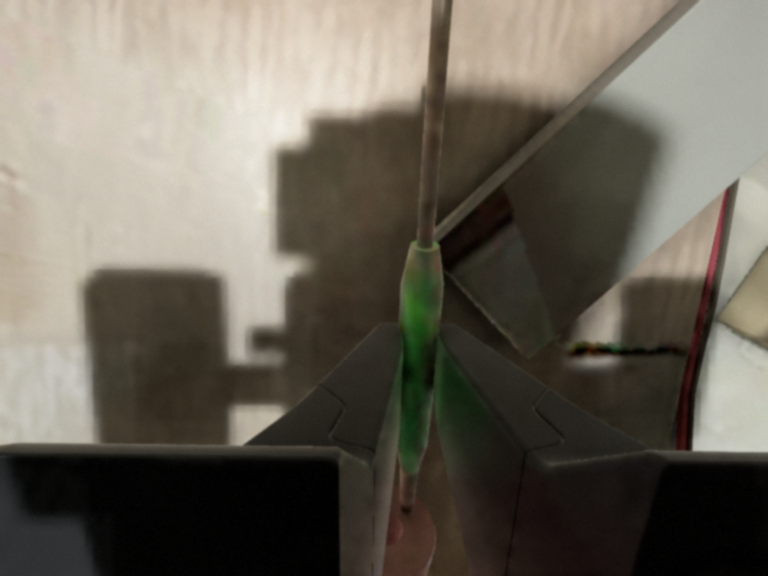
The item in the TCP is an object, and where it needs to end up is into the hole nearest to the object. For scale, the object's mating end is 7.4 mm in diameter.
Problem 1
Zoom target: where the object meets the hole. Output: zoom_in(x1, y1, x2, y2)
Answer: zoom_in(310, 396, 490, 576)
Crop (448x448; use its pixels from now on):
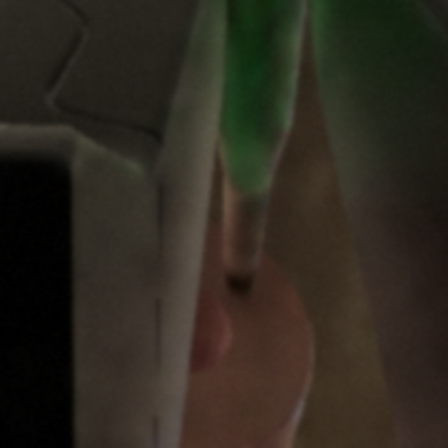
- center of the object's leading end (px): (239, 284)
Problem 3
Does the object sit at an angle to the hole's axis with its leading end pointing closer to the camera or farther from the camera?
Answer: farther
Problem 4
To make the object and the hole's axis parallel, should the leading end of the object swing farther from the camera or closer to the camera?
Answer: closer
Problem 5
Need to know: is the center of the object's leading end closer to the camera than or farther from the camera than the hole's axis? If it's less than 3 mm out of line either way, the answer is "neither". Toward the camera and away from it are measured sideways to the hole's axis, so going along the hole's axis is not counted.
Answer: farther
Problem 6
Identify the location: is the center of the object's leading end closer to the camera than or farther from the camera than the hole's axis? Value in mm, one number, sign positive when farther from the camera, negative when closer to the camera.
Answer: 5.4
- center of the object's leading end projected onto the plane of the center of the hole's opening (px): (237, 292)
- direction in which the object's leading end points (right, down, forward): [-0.03, 0.87, 0.49]
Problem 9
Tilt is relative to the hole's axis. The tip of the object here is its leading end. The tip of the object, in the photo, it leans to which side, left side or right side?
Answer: right
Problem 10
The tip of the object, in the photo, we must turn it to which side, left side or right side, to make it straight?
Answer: left
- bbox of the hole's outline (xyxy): [124, 279, 230, 373]
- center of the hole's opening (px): (177, 325)
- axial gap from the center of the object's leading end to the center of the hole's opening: 1.2 mm
